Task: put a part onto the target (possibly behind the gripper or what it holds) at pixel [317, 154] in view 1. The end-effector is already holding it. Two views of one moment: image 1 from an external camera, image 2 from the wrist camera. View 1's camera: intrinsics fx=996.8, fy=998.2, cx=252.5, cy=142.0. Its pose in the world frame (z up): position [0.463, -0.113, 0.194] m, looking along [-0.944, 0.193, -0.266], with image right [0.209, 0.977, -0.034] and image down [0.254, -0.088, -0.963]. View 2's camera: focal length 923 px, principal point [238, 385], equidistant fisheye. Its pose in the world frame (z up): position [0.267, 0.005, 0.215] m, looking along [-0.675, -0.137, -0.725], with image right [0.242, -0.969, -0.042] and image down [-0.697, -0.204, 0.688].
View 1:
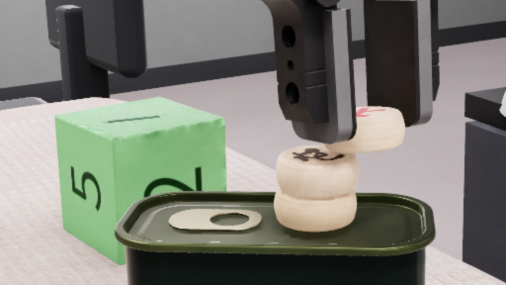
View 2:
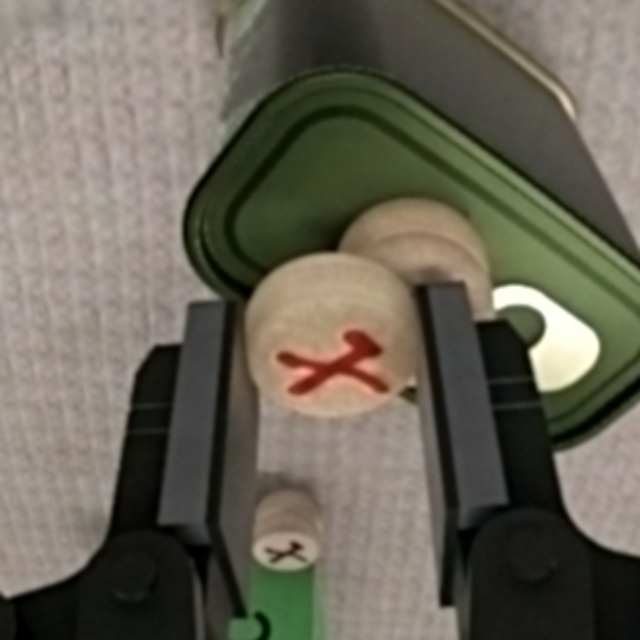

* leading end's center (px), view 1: [363, 145]
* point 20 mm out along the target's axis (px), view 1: [315, 88]
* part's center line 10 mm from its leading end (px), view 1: [361, 112]
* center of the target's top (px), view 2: [417, 332]
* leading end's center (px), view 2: [331, 312]
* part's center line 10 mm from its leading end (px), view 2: [333, 363]
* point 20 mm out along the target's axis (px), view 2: [432, 430]
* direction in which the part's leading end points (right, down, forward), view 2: [0.04, -0.75, 0.66]
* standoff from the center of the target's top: 1.8 mm
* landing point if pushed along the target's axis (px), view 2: [330, 304]
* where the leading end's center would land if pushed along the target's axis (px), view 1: [363, 151]
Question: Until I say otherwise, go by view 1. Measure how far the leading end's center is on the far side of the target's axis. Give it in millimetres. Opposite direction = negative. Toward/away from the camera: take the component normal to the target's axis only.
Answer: 2.7
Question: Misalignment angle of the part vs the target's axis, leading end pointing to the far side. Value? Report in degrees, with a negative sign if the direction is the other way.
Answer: -4
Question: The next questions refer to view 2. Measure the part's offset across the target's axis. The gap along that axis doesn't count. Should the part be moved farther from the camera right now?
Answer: Yes
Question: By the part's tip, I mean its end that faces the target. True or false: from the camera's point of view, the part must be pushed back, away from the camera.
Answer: True
